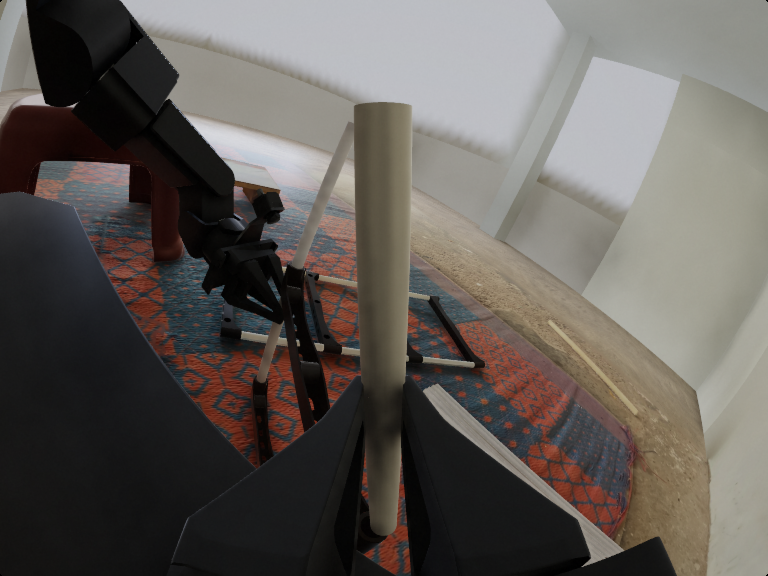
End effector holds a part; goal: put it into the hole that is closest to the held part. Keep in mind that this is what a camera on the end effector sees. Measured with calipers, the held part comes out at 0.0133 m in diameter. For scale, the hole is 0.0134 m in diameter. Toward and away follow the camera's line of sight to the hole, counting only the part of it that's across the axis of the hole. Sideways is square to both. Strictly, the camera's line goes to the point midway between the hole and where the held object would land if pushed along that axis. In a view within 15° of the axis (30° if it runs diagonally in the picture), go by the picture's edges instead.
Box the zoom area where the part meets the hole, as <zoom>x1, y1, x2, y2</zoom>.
<zoom>340, 446, 470, 576</zoom>
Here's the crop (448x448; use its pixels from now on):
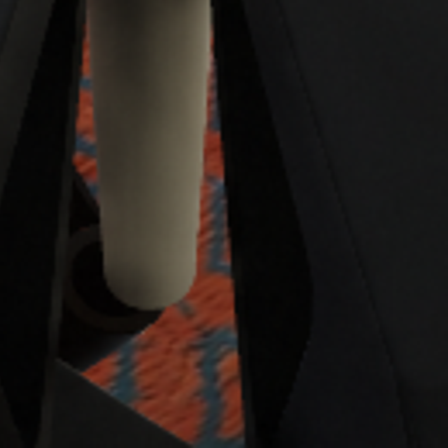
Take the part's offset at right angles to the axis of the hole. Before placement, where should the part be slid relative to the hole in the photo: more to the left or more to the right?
It should be slid more to the left.
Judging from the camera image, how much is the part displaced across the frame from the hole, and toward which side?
3.0 mm toward the right
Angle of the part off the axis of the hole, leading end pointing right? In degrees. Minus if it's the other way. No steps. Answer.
18
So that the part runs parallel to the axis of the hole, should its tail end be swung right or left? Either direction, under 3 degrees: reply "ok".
Right
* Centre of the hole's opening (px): (112, 278)
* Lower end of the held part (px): (149, 271)
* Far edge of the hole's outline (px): (139, 255)
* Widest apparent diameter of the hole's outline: 87 px
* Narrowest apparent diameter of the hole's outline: 71 px
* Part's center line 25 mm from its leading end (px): (149, 195)
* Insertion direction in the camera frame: [-0.40, 0.83, 0.38]
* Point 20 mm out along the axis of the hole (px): (167, 229)
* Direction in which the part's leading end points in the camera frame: [0.00, 0.92, 0.40]
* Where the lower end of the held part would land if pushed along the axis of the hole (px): (132, 286)
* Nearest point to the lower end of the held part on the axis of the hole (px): (128, 264)
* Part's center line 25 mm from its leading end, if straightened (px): (225, 204)
